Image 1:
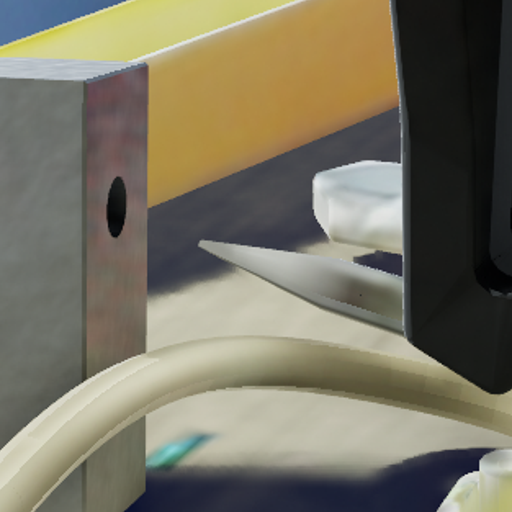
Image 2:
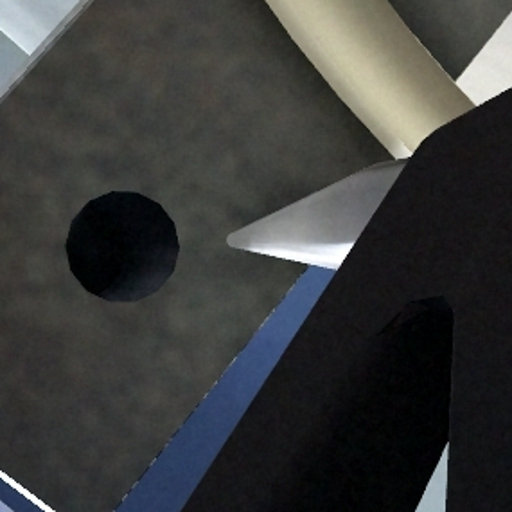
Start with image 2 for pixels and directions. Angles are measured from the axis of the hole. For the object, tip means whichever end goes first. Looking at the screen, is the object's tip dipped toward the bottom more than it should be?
Yes

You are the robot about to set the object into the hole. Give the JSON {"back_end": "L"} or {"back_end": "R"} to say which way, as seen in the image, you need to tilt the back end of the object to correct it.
{"back_end": "L"}

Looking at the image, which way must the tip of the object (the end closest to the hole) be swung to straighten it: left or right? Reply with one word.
right

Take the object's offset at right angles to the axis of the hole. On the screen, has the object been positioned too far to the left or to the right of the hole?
It has been positioned too far to the right.

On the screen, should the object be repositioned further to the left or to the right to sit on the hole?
It should be repositioned further to the left.

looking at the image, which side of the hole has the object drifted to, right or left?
right
